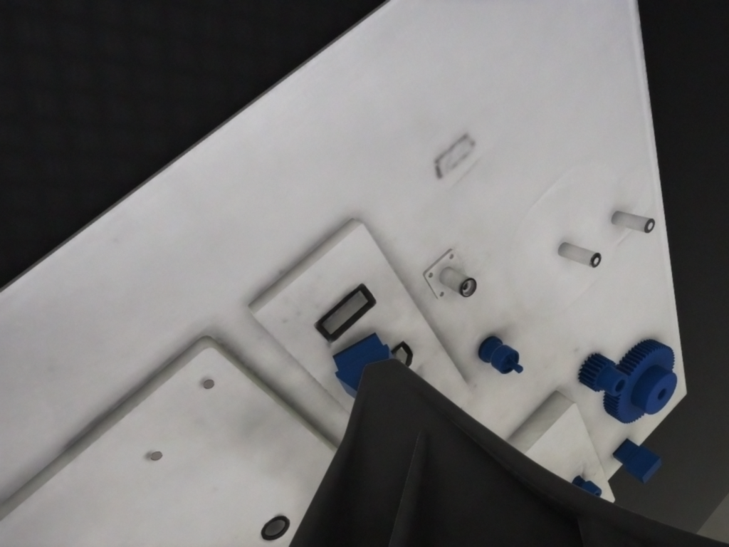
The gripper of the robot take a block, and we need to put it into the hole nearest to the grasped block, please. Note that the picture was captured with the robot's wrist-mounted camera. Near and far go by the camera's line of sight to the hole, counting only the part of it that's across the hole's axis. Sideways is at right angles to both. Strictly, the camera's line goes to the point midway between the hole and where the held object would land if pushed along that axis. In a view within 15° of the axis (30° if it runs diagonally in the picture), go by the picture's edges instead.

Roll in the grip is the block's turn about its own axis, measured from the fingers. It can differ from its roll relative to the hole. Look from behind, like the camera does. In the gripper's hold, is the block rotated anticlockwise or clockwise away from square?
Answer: It's rotated clockwise by 8 degrees.
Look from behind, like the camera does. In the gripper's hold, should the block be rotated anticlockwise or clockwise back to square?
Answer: It should be rotated anticlockwise by 8 degrees.
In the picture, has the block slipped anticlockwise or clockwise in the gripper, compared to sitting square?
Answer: clockwise
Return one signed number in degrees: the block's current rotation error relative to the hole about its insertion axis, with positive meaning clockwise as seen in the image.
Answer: 8
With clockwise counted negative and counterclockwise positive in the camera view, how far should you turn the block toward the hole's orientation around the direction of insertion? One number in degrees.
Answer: +8°
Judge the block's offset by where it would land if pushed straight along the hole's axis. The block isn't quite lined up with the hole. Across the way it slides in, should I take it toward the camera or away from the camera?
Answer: toward
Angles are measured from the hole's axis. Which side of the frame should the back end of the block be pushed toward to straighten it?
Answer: Right
